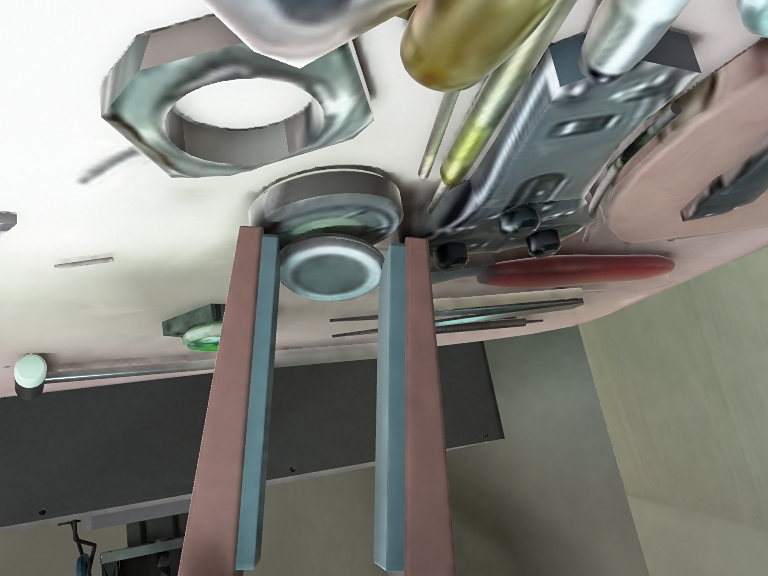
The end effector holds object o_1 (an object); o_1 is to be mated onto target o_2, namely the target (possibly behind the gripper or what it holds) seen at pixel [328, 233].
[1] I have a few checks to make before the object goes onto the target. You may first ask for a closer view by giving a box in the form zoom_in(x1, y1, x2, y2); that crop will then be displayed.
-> zoom_in(190, 100, 460, 370)
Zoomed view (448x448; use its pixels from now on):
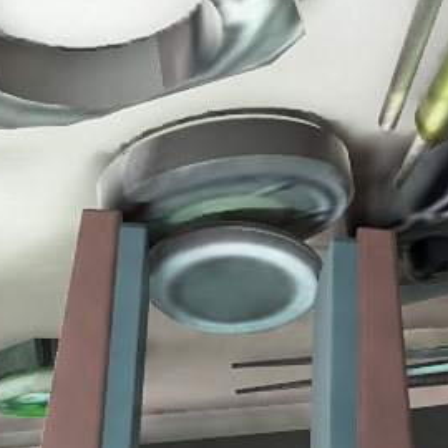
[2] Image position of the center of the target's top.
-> [230, 221]
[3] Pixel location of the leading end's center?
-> [234, 271]
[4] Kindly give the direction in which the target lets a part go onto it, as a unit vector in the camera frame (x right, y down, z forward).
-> [-0.17, -0.95, 0.27]
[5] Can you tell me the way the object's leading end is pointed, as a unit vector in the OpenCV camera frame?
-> [-0.02, -0.84, 0.54]
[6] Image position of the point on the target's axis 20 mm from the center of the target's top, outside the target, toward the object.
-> [254, 372]
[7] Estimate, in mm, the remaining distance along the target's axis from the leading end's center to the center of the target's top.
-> 5 mm
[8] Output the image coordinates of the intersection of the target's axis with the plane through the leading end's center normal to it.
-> [235, 254]
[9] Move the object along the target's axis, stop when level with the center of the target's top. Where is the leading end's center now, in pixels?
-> [229, 239]
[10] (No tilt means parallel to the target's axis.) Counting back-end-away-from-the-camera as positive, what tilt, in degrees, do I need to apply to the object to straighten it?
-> 17 degrees
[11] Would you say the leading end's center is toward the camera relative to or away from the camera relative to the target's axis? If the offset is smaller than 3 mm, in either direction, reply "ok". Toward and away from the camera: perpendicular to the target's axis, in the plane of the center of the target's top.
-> away
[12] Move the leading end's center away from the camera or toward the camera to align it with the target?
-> toward
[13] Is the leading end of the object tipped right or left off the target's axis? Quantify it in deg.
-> right, 9°
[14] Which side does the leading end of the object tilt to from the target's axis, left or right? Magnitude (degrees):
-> right, 9°
